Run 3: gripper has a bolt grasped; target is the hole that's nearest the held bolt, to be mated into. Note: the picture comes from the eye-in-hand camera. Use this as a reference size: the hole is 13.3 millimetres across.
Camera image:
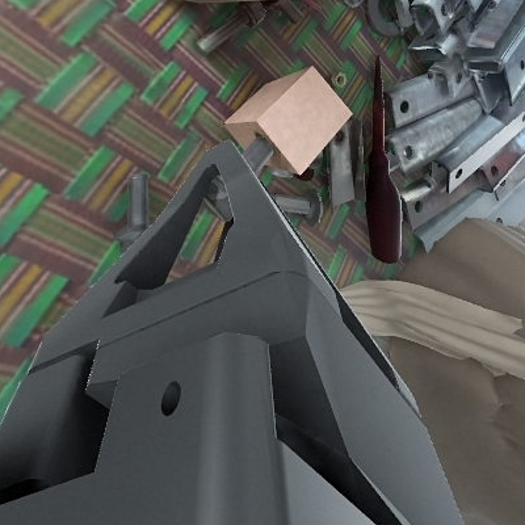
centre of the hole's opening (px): [264, 142]
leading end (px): [266, 143]
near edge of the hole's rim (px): [266, 140]
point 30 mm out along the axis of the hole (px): [219, 188]
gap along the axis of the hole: 1.5 mm
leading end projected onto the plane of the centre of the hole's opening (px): [268, 141]
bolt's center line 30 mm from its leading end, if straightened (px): [219, 192]
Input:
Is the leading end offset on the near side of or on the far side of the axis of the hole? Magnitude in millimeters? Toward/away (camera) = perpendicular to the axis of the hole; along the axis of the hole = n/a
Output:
Hard to tell from this view: probably between 17.0 mm to the near side and 5.0 mm to the near side. A closer look or another angle would help.
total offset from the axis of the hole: 7.7 mm
